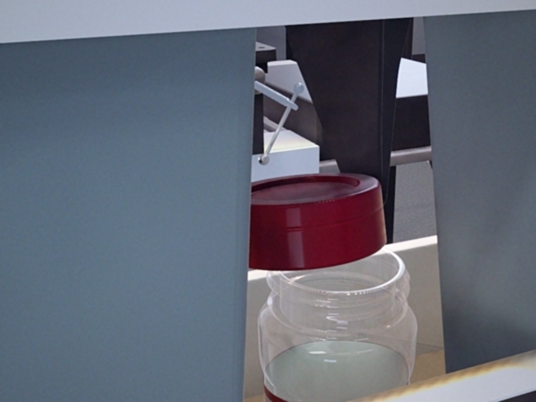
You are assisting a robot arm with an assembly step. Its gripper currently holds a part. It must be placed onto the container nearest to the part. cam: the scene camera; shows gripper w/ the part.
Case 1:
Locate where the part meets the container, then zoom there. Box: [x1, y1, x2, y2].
[130, 82, 450, 402]
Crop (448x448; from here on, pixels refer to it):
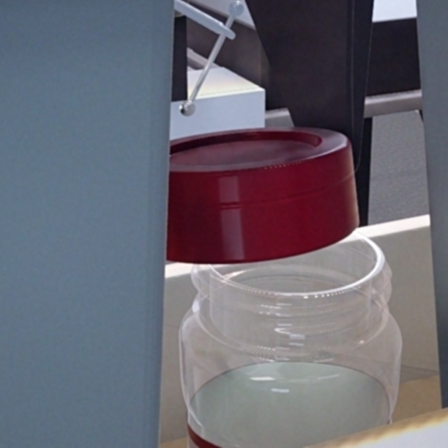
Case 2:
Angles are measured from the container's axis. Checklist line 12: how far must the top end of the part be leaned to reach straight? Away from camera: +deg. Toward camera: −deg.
-8°
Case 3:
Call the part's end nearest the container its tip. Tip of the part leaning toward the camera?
Yes
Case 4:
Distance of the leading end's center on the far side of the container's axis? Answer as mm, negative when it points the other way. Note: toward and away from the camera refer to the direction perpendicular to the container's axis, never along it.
2.0
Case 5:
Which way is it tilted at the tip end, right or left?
right
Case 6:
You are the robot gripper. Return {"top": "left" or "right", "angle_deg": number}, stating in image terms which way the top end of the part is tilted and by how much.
{"top": "left", "angle_deg": 5}
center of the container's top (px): (291, 254)
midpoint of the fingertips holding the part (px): (251, 201)
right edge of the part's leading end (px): (358, 221)
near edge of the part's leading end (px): (240, 264)
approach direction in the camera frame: [0.02, 0.94, 0.34]
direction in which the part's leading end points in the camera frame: [0.10, 0.97, 0.20]
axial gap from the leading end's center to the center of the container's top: 4.1 mm
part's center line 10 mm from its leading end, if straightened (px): (245, 183)
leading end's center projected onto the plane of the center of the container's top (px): (245, 249)
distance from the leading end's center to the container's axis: 9.3 mm
